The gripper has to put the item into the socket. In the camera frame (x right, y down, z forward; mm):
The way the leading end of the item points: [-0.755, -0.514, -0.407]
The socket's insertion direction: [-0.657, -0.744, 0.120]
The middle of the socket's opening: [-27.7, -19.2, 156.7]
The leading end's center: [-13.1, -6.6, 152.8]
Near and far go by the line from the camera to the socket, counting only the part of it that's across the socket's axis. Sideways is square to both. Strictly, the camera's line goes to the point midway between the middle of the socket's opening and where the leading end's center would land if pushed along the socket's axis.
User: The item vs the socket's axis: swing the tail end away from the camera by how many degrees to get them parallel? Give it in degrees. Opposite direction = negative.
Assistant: -31
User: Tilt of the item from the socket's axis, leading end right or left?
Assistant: Left
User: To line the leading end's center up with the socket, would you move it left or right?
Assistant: Left
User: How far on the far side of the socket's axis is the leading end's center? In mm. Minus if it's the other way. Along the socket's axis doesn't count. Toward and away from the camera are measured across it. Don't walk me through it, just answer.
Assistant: -1.7
